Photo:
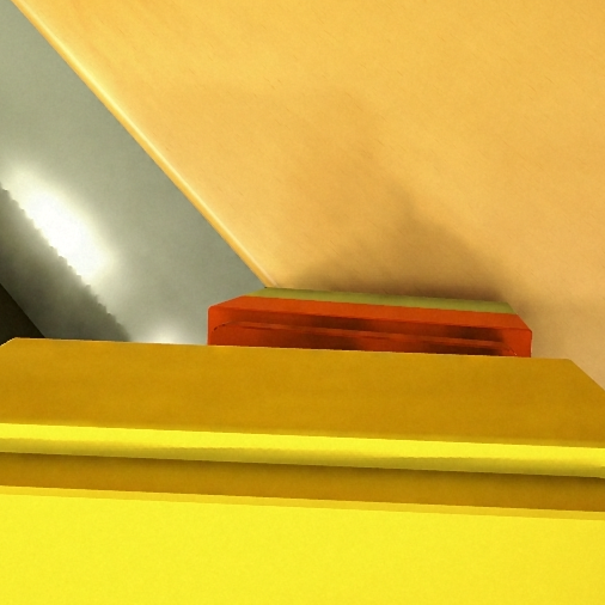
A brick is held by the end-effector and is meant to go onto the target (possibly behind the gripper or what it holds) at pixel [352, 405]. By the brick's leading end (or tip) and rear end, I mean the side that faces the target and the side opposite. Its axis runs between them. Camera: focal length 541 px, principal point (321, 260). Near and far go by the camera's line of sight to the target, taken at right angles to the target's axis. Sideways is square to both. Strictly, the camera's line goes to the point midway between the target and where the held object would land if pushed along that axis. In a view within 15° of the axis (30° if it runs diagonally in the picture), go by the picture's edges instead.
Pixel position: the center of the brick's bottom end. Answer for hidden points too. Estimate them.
(287, 472)
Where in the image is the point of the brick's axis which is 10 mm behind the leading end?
(278, 529)
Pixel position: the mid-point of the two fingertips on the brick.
(300, 349)
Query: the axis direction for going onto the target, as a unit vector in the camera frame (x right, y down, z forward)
[0.22, -0.06, 0.97]
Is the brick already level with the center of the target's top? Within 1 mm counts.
No
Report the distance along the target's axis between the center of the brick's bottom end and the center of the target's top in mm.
38.0 mm
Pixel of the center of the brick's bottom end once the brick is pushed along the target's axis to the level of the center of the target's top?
(344, 383)
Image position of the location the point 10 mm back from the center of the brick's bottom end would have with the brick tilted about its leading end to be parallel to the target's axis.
(259, 515)
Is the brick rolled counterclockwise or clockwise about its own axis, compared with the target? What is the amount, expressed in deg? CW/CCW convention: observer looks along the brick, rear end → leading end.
1° clockwise
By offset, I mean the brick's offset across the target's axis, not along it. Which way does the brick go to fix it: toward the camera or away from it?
Away from the camera, 2.8 mm.
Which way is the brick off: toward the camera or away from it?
Toward the camera, 2.8 mm.
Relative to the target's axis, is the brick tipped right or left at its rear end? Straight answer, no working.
Right
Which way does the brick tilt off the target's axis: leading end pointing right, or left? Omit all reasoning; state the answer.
Left
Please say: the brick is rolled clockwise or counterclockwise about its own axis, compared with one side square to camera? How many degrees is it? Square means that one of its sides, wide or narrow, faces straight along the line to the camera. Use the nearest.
7° counterclockwise
